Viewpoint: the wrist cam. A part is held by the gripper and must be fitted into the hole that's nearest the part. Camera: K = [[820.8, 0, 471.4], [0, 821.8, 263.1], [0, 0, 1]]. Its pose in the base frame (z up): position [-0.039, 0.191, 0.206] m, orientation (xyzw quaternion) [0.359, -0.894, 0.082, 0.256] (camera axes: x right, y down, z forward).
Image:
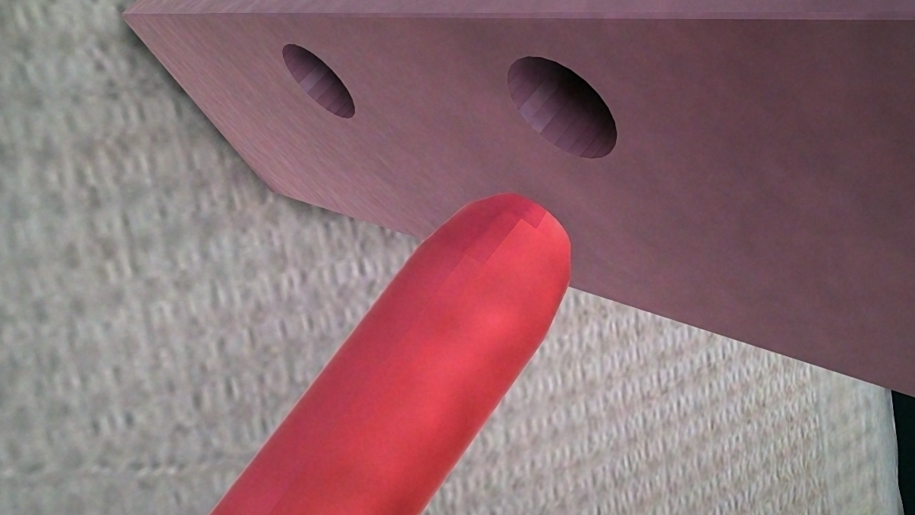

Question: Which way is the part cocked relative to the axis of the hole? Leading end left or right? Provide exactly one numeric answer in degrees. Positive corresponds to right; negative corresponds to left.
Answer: -1.1
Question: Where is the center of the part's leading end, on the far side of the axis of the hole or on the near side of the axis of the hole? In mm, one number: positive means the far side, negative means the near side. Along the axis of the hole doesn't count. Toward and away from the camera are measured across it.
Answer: -10
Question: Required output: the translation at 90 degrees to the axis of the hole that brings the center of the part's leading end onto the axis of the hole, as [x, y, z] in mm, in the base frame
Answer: [0.8, 0.0, -11.5]
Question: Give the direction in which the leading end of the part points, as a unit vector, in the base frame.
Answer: [0.00, -1.00, -0.05]
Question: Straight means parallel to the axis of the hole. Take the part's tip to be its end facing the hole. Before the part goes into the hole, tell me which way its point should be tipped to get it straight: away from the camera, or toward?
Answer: Toward
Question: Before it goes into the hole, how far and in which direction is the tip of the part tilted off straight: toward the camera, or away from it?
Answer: 2.7° away from the camera
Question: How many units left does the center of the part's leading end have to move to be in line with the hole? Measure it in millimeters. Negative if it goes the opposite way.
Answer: 6
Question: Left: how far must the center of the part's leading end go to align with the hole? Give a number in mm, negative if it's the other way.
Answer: 6
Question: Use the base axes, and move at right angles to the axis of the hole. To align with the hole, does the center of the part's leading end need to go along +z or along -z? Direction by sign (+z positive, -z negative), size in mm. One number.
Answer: -12
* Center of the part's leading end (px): (531,225)
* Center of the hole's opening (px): (560,109)
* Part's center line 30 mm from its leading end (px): (339,475)
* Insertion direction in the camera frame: [0.60, -0.73, 0.33]
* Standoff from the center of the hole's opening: 18 mm
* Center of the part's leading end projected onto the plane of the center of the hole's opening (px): (630,102)
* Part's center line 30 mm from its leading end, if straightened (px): (333,471)
